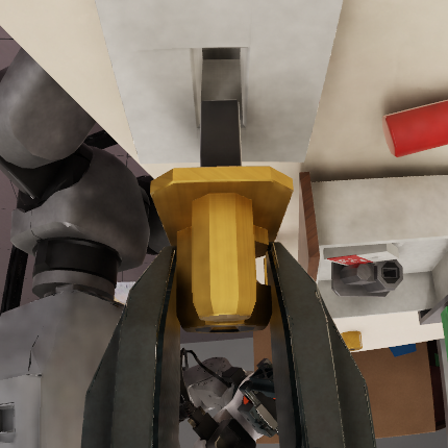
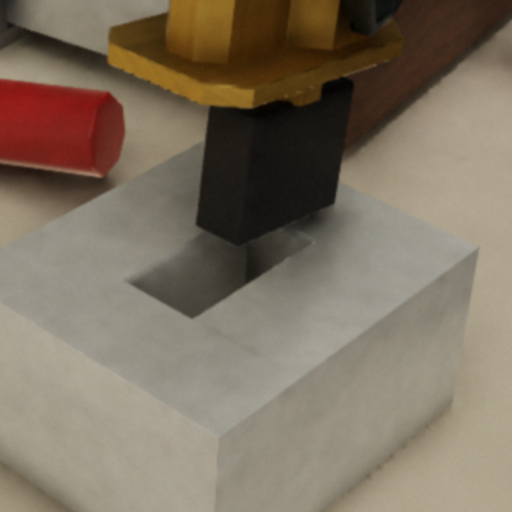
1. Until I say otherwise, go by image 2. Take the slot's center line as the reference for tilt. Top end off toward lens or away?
away
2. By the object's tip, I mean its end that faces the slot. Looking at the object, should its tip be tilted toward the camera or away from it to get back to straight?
away
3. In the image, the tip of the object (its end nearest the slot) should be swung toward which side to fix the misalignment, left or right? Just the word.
right
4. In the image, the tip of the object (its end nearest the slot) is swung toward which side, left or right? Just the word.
left
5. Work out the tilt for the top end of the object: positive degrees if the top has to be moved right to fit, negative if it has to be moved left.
-4°
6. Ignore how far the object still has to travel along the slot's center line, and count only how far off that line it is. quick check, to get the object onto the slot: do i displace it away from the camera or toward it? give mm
toward the camera, 8 mm
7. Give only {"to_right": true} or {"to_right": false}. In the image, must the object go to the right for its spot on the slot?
{"to_right": false}
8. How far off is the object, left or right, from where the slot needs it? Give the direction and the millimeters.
7 mm right
